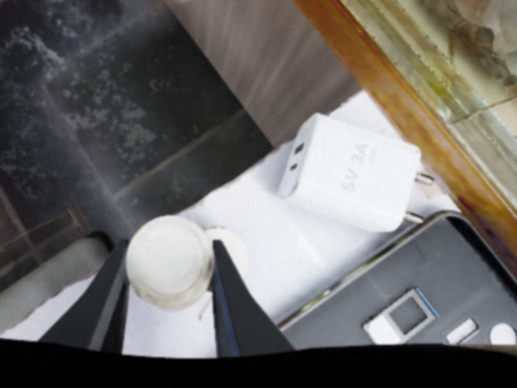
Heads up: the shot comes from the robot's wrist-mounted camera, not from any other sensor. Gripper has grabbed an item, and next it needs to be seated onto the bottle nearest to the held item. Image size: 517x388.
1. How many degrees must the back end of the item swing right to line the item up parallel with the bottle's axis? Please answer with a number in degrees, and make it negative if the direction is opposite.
0.7

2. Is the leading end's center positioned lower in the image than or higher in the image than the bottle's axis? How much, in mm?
2.1 mm lower

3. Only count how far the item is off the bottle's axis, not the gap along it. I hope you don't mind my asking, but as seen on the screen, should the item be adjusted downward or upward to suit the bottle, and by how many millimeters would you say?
Upward, 2.1 mm

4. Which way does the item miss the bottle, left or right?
left

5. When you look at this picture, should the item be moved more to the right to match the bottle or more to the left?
right

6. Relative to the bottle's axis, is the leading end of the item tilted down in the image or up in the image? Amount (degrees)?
15.4° down
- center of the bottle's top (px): (217, 259)
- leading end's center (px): (170, 266)
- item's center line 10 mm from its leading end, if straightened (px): (170, 268)
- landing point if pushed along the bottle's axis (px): (170, 265)
